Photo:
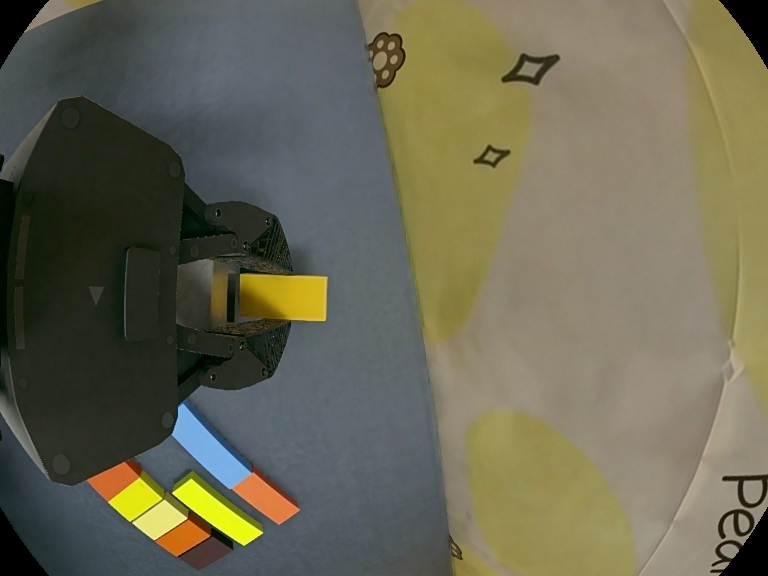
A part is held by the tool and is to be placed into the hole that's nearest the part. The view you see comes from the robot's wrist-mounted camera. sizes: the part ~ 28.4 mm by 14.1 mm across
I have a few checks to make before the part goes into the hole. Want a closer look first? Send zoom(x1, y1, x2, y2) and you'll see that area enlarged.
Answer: zoom(190, 170, 370, 350)
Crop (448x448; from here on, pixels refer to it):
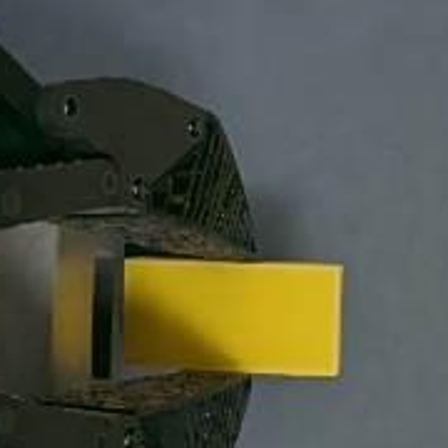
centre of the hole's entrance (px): (102, 320)
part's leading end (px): (130, 310)
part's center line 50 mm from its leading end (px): (311, 317)
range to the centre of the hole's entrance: 20.6 cm
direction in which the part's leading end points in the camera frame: [-0.99, -0.04, -0.14]
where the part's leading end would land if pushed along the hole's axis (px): (109, 309)
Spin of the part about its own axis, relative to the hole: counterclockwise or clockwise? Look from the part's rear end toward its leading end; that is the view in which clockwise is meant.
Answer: counterclockwise
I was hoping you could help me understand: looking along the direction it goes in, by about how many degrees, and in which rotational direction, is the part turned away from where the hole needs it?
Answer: 5° counterclockwise
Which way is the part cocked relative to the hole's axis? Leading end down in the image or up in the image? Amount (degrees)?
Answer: 0°
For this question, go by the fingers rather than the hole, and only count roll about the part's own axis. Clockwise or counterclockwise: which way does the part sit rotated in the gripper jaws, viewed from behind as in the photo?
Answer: Counterclockwise
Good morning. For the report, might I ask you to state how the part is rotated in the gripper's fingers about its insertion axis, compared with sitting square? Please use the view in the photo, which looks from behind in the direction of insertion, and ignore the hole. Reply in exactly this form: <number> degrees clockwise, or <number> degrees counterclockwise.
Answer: 5 degrees counterclockwise
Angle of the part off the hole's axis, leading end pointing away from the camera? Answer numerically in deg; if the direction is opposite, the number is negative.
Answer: +4
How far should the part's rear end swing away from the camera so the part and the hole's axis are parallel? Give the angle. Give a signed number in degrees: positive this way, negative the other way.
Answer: +4
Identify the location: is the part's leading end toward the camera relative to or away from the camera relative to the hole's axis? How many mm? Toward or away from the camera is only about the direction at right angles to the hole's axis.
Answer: Can't tell exactly from this view: somewhere between 3.0 mm away and 14.0 mm away. A closer look or another angle would help.
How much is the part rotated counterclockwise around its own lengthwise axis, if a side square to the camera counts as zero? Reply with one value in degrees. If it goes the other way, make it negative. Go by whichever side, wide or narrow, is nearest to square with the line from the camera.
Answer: +6
